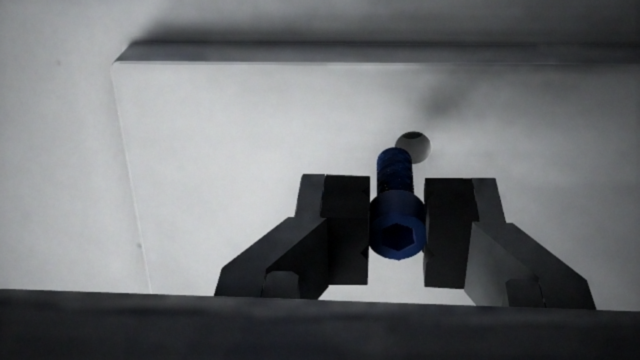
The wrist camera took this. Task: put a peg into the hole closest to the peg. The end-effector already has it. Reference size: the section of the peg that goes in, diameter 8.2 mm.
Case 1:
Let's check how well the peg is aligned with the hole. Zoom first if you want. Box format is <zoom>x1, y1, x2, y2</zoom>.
<zoom>310, 70, 500, 260</zoom>
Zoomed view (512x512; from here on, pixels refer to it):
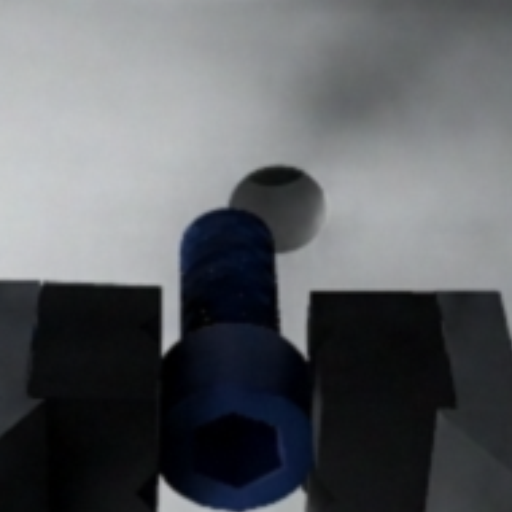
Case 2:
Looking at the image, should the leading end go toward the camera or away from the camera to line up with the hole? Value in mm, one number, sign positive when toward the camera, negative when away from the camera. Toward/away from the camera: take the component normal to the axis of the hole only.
-2.6
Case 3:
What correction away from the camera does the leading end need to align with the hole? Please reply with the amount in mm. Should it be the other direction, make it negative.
2.6
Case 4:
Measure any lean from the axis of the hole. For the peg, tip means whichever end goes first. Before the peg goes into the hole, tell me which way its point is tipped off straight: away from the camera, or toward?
Toward
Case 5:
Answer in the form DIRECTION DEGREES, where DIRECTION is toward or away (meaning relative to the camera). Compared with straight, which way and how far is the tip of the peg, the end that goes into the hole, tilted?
toward 6
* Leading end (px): (226, 243)
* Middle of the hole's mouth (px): (278, 210)
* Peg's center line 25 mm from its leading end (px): (233, 422)
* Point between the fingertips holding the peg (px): (232, 344)
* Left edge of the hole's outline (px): (229, 213)
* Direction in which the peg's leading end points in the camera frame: [0.06, -0.58, 0.81]
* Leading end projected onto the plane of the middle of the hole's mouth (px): (225, 188)
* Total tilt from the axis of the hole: 6 deg
